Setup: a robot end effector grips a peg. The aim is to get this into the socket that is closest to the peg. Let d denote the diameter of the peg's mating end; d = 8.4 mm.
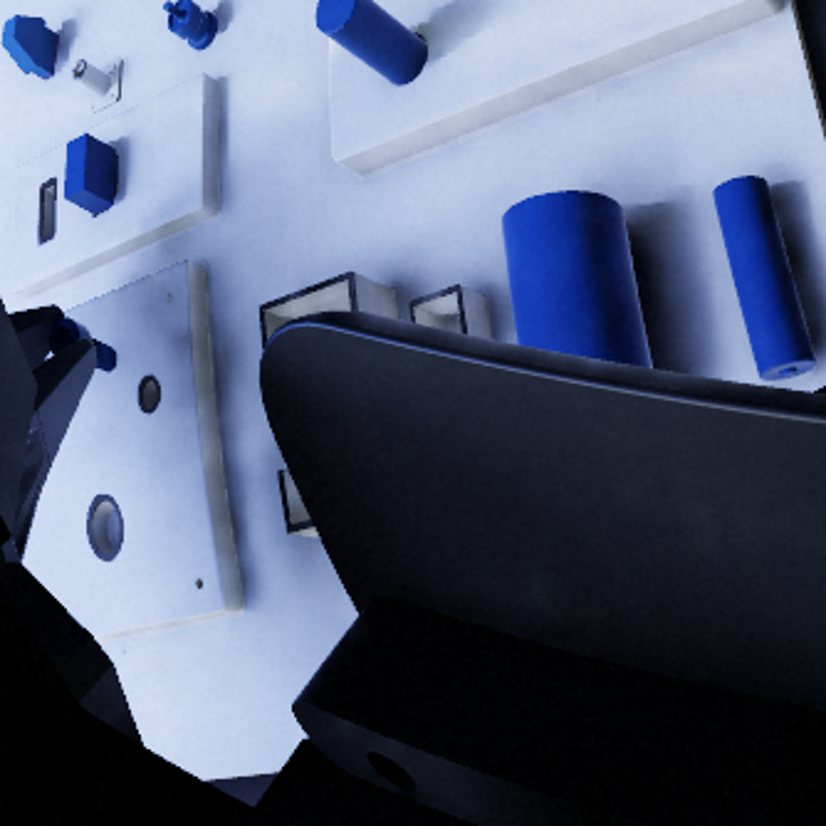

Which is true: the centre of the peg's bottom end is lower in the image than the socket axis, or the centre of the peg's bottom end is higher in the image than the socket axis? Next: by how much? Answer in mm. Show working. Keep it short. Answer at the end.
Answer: Leading end at (107, 359), socket at (148, 394)
Gap along the axis ≈ 15.3 mm
Pushed straight in, it lands at (141, 370)
Its miss has a component of 20.7 px up in the image
Scale that way ≈ 3.11 px/mm
Offset = 20.7 / 3.11 = 6.7 mm
So: Higher, 6.7 mm
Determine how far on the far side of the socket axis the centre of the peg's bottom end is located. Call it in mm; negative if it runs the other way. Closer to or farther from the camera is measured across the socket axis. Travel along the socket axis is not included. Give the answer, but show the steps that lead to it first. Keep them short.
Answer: Leading end at (107, 359), socket at (148, 394)
Gap along the axis ≈ 15.3 mm
Pushed straight in, it lands at (141, 370)
Its miss has a component of 11.6 px away from the camera
Scale that way ≈ 1.84 px/mm
Offset = 11.6 / 1.84 = 6.3 mm
So: 6.3
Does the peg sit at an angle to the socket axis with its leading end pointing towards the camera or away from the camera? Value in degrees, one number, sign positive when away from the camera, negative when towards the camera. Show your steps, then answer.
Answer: Leading end at (107, 359)
20 mm back along its center line: (76, 345)
If it were straight, that would be at (62, 342)
The difference has a component of 12.0 px towards the camera
At about 1.78 px/mm, that's 12.0 / 1.78 = 6.7 mm
Its back end leans asin(6.7 / 20) = 20° that way, so its leading end points away from the camera
So: 20
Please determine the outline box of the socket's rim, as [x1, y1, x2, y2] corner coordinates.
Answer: [141, 380, 157, 408]
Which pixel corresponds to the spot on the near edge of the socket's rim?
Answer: (156, 396)
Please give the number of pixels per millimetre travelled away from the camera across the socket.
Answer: 1.9
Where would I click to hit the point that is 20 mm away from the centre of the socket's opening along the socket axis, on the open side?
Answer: (104, 380)
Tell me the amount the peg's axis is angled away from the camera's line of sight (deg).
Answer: 33 deg
